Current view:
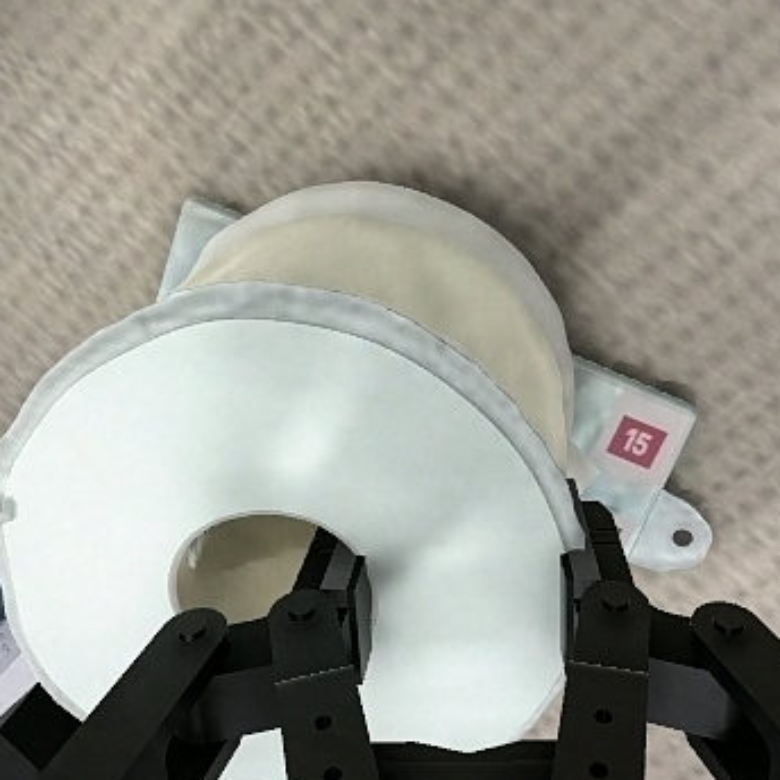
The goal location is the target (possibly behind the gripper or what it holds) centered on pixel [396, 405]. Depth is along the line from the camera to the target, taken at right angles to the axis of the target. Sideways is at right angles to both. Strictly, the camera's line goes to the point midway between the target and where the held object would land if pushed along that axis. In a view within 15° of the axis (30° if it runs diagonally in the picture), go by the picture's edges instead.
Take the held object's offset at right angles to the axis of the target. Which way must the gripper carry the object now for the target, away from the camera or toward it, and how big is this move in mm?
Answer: Away from the camera, 4 mm.

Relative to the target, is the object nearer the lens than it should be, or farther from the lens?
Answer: Nearer

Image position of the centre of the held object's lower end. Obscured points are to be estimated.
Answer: [356, 380]

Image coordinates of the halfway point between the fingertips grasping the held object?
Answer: [464, 530]

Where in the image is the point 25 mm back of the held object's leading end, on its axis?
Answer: [337, 419]

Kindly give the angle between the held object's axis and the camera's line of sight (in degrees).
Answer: 29

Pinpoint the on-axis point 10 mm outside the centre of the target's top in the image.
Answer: [388, 419]

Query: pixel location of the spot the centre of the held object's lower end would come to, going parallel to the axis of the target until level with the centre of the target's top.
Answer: [363, 371]

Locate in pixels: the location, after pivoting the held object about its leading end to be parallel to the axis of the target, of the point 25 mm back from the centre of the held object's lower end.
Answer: [331, 416]

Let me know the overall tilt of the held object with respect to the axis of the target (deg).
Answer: 4

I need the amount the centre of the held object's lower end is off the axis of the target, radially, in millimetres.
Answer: 16
